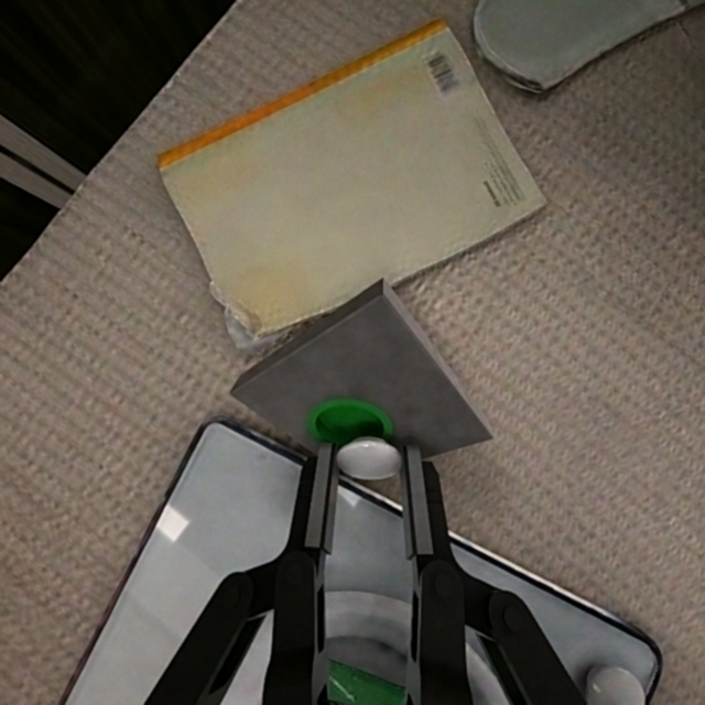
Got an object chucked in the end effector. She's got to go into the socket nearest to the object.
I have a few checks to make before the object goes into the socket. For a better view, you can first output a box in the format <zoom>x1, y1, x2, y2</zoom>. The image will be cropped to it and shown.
<zoom>270, 340, 460, 530</zoom>
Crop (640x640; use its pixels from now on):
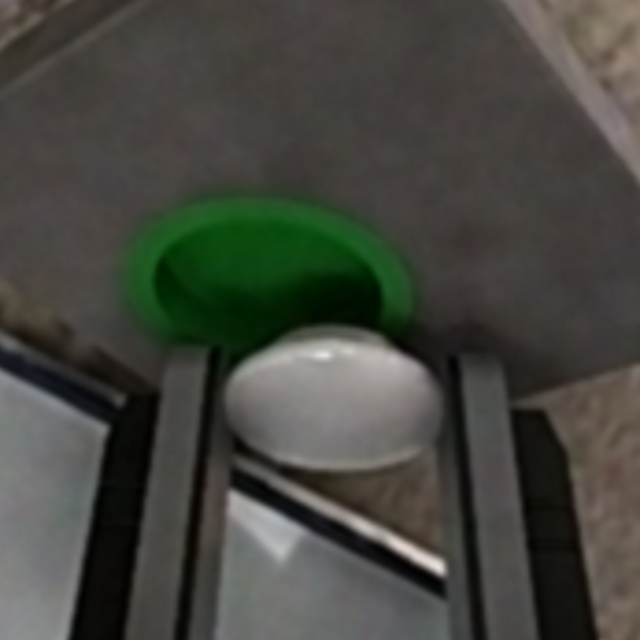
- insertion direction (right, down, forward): [0.09, -0.62, 0.78]
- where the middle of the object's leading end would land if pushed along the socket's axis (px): (335, 347)
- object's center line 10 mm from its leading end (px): (333, 437)

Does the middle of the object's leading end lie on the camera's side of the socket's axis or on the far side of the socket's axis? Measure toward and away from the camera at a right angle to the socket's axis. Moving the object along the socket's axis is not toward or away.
far side

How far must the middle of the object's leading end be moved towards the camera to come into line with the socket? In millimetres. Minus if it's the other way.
10.5
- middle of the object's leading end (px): (334, 366)
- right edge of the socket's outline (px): (382, 307)

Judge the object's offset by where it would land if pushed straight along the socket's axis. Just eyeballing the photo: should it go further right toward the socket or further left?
It should go further left.

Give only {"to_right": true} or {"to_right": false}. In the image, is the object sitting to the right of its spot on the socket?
{"to_right": true}
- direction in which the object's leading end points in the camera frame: [0.06, -0.63, 0.78]
